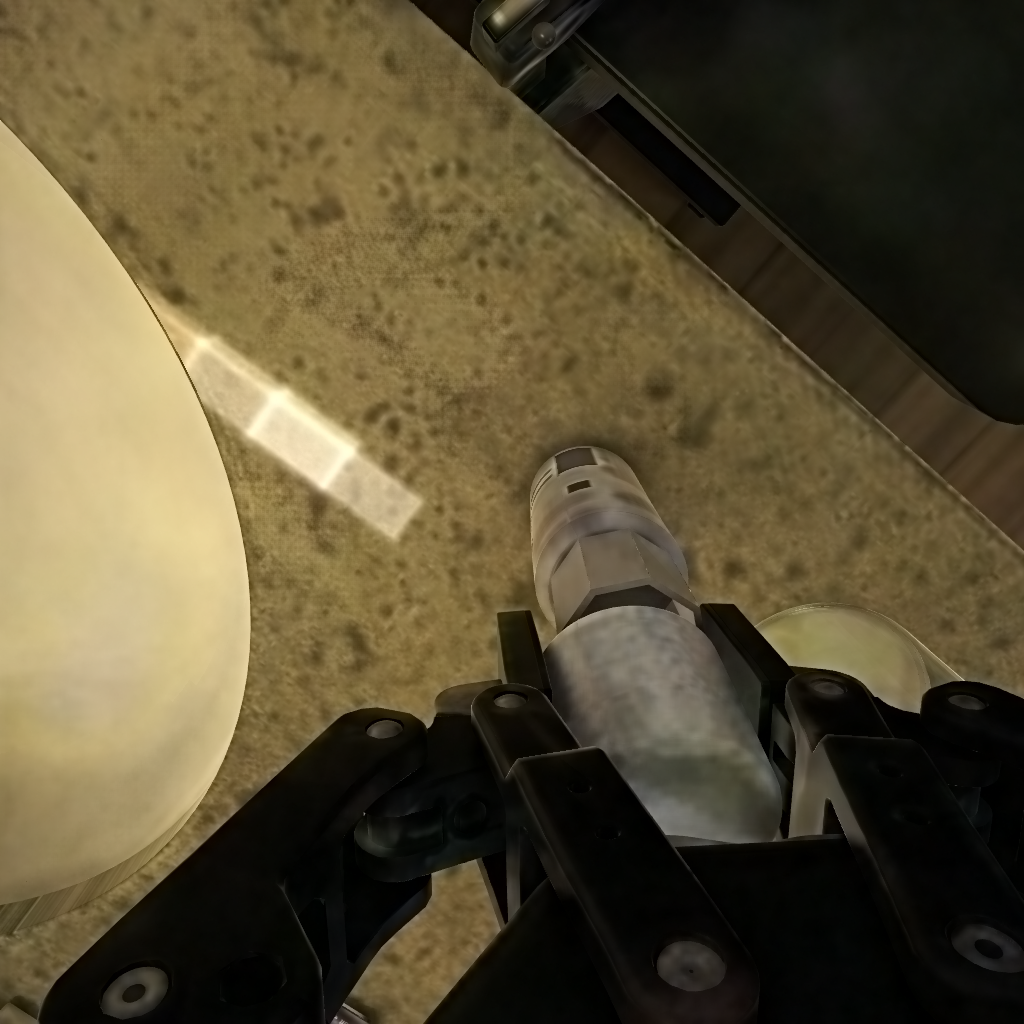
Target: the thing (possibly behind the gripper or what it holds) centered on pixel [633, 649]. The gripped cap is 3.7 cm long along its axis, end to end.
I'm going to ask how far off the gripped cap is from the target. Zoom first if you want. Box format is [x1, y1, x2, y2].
[410, 500, 840, 930]
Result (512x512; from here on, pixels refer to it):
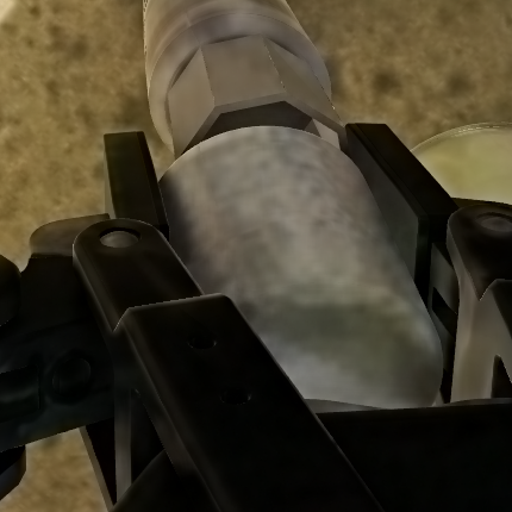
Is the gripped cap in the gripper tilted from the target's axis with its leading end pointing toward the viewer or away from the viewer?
toward
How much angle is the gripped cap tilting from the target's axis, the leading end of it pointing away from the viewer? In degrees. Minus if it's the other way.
-11
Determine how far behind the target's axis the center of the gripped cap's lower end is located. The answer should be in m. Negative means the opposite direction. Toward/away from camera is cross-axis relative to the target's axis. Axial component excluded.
0.002
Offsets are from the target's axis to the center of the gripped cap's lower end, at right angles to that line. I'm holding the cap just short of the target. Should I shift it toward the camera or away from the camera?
I should shift it toward the camera.
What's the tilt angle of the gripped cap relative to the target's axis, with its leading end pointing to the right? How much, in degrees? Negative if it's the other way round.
0
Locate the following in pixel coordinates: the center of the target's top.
[266, 177]
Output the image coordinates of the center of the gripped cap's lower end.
[256, 211]
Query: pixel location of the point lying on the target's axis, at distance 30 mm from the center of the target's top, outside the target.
[296, 272]
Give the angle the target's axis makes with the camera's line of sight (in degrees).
26°
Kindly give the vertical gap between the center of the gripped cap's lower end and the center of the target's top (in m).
0.006 m
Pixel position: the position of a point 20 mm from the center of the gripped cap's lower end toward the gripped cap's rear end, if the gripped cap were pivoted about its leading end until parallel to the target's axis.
[274, 277]
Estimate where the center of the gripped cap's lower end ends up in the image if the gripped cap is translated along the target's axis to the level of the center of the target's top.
[251, 195]
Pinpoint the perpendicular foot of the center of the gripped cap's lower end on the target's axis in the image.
[271, 193]
